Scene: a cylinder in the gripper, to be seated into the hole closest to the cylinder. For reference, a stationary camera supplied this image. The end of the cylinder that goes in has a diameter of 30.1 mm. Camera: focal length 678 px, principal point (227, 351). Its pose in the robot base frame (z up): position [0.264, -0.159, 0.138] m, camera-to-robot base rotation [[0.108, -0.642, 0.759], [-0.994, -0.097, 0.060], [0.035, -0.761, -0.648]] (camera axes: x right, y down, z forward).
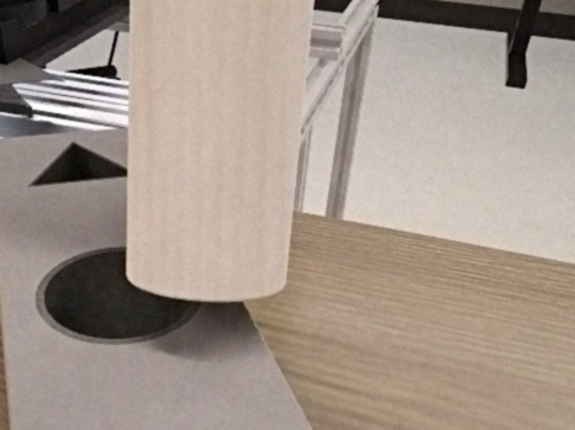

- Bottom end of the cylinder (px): (206, 280)
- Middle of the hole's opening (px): (120, 291)
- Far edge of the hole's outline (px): (122, 251)
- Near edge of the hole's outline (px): (118, 338)
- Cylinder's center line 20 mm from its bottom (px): (212, 171)
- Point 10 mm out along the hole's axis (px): (116, 249)
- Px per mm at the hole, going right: 4.9
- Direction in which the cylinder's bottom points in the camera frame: [-0.06, 0.93, 0.35]
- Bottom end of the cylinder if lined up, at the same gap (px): (117, 255)
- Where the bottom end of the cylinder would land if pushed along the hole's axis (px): (205, 317)
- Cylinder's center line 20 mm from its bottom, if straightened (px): (208, 182)

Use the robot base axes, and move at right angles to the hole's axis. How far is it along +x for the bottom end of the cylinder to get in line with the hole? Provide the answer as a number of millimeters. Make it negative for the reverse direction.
+5.9

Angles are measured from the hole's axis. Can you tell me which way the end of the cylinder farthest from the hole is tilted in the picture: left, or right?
Right

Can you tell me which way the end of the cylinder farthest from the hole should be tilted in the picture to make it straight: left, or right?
Left

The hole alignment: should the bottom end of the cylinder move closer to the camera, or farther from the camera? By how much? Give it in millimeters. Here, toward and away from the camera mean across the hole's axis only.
9.5 mm farther

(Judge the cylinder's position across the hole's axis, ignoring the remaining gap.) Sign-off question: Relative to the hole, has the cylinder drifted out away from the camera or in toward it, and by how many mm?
In toward the camera, 9.5 mm

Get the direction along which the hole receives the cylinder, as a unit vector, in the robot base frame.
[0.00, 0.00, -1.00]

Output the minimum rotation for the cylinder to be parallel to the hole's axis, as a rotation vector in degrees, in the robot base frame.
[0, -20, 0]

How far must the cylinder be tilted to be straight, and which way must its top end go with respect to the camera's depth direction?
19.5 degrees, top end toward the camera

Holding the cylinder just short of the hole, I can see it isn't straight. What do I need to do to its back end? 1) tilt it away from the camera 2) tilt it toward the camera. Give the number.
2
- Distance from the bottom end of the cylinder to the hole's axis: 19.3 mm
